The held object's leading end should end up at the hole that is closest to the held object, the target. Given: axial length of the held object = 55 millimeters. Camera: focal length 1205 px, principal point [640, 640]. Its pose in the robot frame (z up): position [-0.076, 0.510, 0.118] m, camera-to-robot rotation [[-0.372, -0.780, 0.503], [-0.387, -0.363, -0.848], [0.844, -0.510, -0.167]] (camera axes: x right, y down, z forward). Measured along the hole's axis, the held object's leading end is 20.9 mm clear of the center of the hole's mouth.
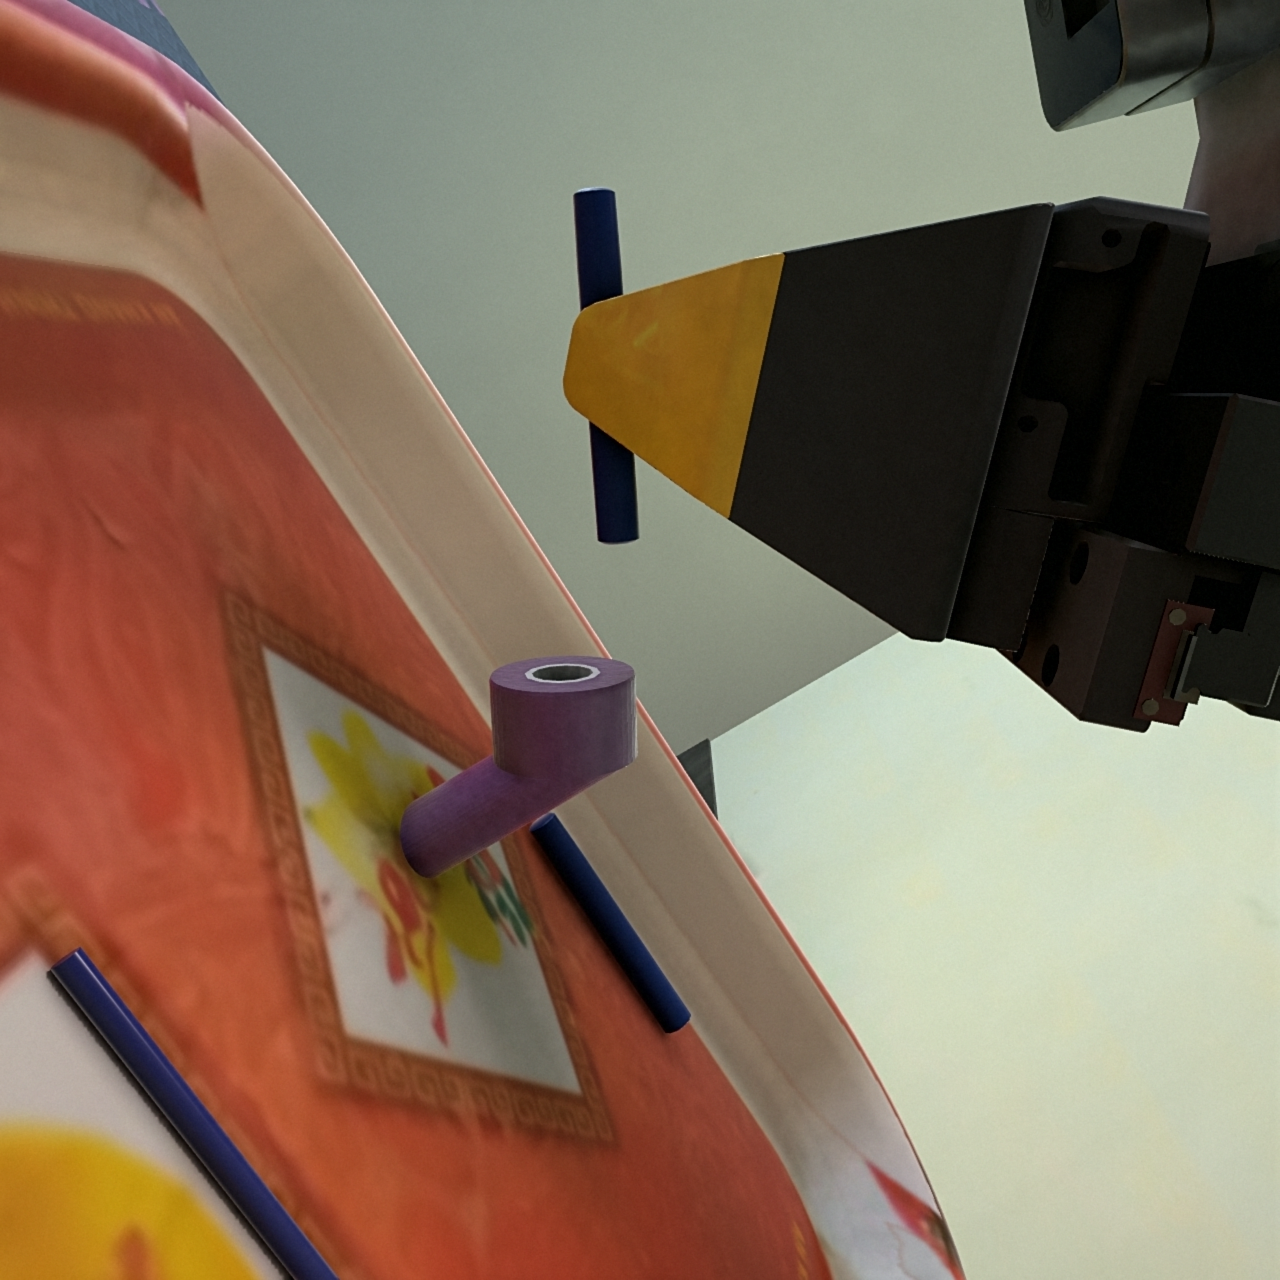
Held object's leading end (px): [619, 542]
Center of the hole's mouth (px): [562, 673]
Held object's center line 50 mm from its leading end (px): [596, 224]
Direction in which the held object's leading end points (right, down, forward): [0.07, 0.98, 0.20]
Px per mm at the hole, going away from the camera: 1.5
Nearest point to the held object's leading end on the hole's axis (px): [557, 547]
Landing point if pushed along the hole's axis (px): [622, 665]
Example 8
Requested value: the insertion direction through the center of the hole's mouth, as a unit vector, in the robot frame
[-0.65, -0.55, -0.52]
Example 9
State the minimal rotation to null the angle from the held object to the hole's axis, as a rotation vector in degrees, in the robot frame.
[1, -3, 1]
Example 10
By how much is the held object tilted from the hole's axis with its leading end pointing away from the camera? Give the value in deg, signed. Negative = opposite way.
-2
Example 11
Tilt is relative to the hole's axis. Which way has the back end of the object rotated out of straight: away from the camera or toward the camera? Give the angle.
Away from the camera, 2°
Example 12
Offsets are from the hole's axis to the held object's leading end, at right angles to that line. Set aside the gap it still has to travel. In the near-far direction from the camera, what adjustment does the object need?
Move it nearer the camera.
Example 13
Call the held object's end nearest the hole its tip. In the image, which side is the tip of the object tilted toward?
Right
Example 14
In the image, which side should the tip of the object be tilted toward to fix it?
Left
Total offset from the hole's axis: 10.6 mm
